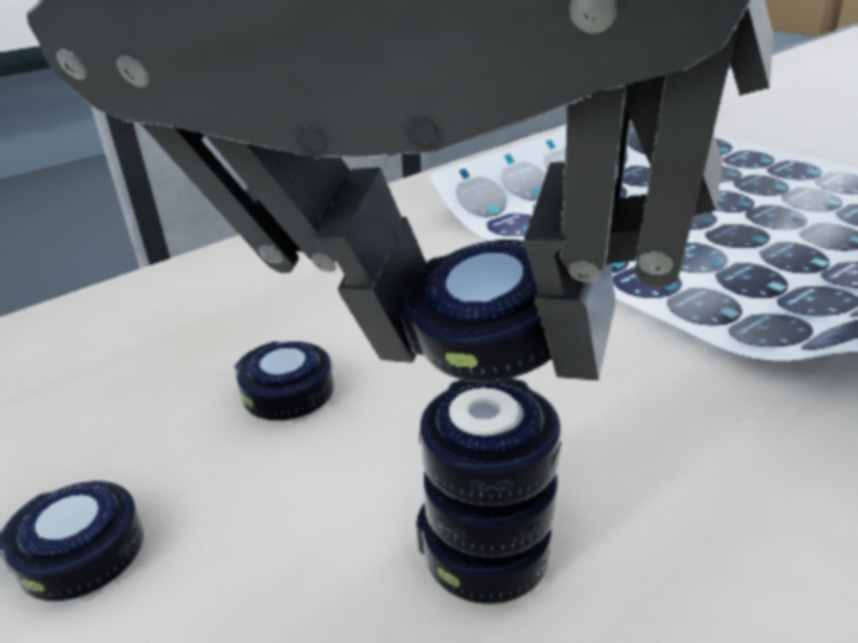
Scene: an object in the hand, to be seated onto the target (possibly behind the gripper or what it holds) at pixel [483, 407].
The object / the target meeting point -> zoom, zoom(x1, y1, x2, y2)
zoom(370, 250, 660, 540)
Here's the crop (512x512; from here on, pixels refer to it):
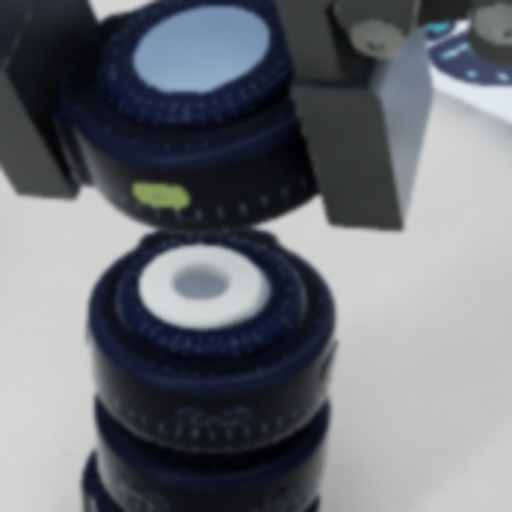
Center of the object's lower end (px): (215, 136)
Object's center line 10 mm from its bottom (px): (196, 63)
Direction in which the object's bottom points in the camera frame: [0.25, 0.75, 0.62]
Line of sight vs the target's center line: 51°
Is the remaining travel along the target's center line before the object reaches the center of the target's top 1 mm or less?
No
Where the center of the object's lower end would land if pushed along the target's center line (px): (217, 287)
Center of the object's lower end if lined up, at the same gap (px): (197, 129)
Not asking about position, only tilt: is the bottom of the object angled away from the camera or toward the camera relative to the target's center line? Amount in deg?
Away, 9°
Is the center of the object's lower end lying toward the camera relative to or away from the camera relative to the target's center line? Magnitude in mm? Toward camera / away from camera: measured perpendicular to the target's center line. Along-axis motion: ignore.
Toward, 1.4 mm
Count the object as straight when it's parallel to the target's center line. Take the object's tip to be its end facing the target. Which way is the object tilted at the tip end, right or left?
Right
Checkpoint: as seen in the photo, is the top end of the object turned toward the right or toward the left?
left
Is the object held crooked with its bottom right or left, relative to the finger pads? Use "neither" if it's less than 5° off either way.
neither
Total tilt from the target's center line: 14°
